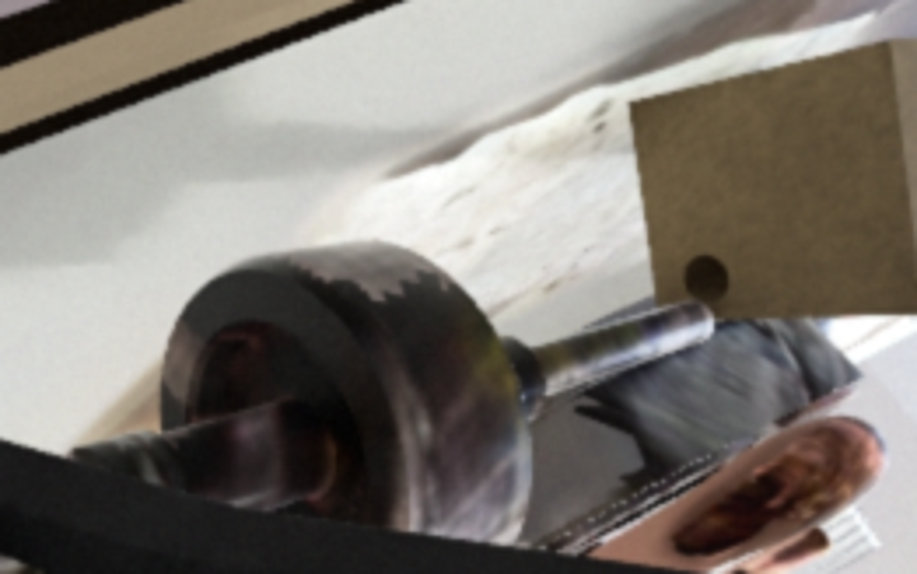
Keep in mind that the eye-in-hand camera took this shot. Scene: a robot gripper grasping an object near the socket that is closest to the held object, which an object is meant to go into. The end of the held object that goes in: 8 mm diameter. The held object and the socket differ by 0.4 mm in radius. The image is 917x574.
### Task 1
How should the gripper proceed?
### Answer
Swing the object's back end 5° away from the camera, pivoting on its leading end. Move the object 6.7 mm up in the image and 4.3 mm towards the camera. Then guide it straight in.
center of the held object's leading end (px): [695, 320]
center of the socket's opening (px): [706, 279]
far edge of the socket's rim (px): [685, 285]
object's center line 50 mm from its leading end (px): [534, 371]
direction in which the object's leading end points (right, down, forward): [0.76, -0.15, 0.63]
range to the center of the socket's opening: 20.0 cm
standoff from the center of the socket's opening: 0.8 mm
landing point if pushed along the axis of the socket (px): [697, 319]
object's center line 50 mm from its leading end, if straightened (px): [511, 378]
